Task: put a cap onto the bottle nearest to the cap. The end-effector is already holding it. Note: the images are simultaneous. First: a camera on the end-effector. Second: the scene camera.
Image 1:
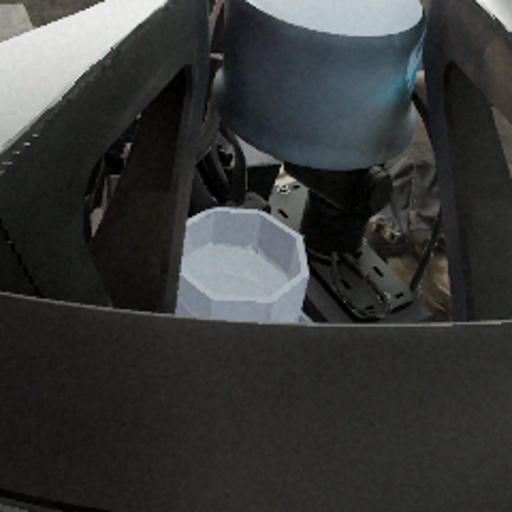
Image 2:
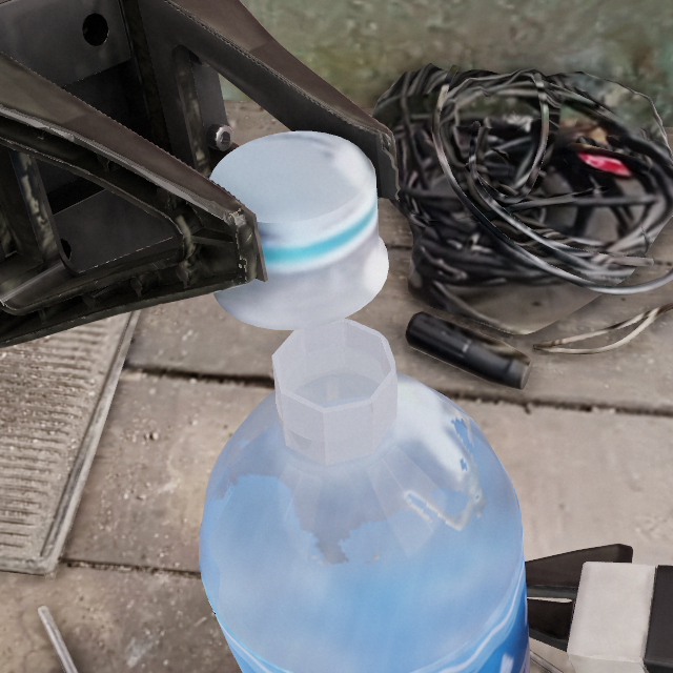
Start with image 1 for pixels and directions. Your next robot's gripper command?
Swing the cap's back end 5° further from the camera, pivoting on its leading end. Move the cap 8 mm to the left. Then slide it straight on.
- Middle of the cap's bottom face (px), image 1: (314, 104)
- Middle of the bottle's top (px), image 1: (240, 251)
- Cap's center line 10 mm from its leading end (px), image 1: (324, 53)
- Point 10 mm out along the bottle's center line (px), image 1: (246, 212)
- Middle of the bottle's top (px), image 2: (333, 363)
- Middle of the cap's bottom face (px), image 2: (299, 270)
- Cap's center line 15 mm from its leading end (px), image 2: (291, 207)
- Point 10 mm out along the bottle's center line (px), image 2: (332, 333)
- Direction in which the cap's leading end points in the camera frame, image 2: [0.07, 0.71, 0.70]
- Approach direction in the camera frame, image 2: [0.02, 0.66, 0.75]
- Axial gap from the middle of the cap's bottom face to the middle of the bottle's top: 35 mm
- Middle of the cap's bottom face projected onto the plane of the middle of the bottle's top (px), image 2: (307, 384)
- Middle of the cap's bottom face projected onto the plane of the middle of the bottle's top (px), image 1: (282, 259)
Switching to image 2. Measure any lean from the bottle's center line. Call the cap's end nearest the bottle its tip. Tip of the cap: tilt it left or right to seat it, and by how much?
Left by 3°
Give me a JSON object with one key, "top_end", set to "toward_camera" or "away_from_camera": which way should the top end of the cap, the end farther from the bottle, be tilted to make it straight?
{"top_end": "toward_camera"}
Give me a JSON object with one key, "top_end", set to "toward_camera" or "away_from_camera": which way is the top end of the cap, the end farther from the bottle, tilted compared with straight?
{"top_end": "away_from_camera"}
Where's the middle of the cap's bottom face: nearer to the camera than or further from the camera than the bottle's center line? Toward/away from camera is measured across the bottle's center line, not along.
Nearer
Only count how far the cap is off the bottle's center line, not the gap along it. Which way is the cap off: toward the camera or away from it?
Toward the camera, 6 mm.
